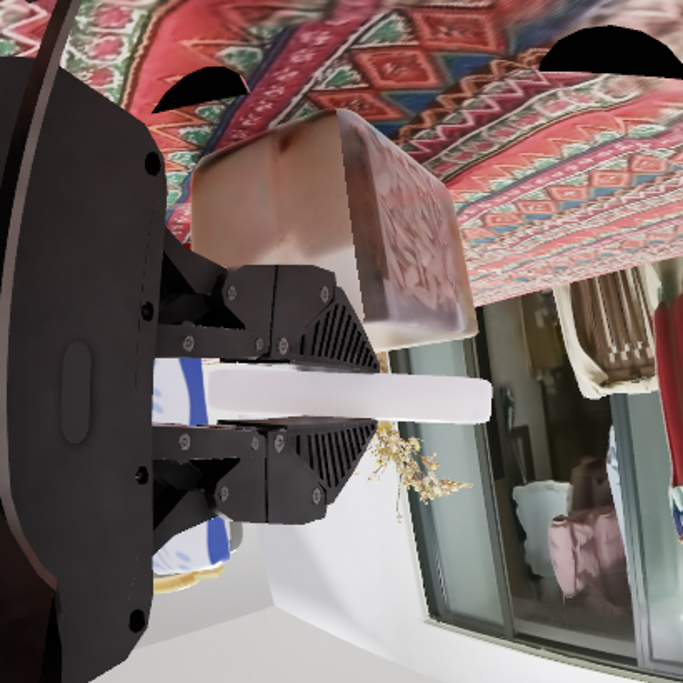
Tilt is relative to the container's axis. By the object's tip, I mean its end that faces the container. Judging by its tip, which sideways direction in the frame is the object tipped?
Right
